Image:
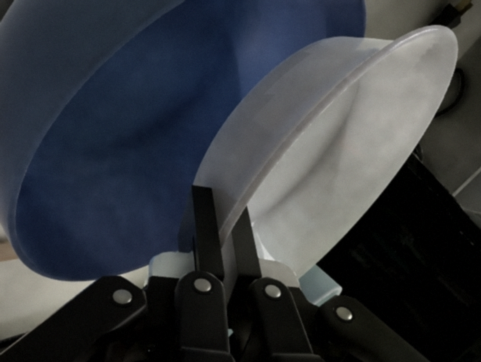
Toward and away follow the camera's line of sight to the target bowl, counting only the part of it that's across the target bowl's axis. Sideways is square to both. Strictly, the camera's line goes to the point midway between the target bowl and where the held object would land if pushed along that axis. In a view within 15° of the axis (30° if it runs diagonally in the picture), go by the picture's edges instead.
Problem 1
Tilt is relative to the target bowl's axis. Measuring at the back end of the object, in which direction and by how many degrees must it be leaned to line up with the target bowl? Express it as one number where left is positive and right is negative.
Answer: +6°

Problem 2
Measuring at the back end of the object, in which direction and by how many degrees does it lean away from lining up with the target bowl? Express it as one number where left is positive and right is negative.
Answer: -6°

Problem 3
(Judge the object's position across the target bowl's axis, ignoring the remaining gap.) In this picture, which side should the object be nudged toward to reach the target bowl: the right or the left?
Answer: It should be nudged toward the left.

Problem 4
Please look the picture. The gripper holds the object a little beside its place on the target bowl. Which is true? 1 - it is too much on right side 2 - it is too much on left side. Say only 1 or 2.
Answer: 1

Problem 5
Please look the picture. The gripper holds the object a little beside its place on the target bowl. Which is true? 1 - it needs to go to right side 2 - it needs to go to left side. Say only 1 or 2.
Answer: 2

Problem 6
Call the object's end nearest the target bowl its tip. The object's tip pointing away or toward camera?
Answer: away
